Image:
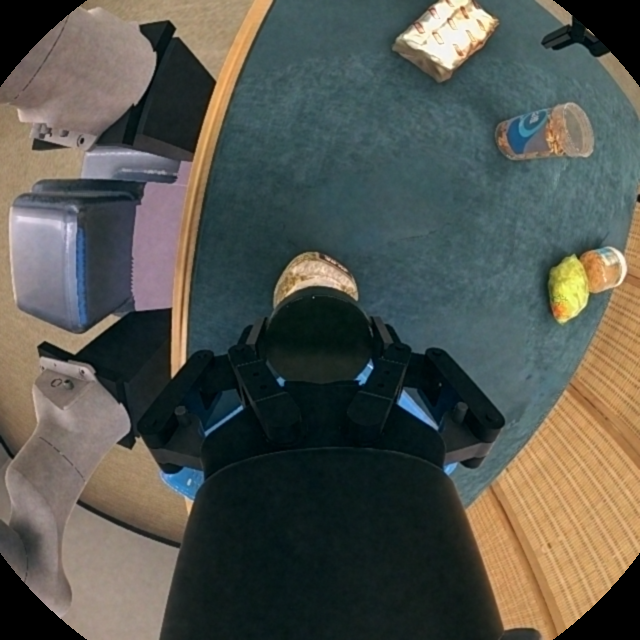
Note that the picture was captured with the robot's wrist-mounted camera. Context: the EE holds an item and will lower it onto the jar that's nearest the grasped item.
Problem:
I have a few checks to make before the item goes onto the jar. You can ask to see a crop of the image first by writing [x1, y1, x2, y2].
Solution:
[240, 210, 420, 390]
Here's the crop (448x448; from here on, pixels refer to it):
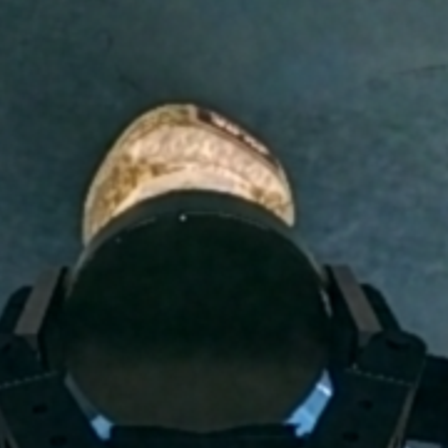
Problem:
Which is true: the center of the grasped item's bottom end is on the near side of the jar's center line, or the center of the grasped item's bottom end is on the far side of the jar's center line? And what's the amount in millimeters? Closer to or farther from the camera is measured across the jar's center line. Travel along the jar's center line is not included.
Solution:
7.5 mm to the near side
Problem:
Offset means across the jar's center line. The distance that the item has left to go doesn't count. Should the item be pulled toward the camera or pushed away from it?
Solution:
pushed
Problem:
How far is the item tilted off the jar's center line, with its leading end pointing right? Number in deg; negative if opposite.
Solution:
1.1
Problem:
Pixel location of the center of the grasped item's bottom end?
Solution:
(196, 308)
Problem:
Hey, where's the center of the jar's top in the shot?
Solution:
(190, 268)
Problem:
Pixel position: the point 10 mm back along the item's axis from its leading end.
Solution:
(196, 327)
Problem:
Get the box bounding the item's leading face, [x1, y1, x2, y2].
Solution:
[70, 187, 320, 411]
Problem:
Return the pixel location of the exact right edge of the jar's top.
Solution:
(280, 262)
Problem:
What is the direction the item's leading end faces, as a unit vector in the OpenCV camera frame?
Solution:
[-0.02, -0.41, 0.91]
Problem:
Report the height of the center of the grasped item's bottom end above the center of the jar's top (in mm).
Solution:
43.9
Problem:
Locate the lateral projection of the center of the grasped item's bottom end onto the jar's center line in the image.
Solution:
(195, 334)
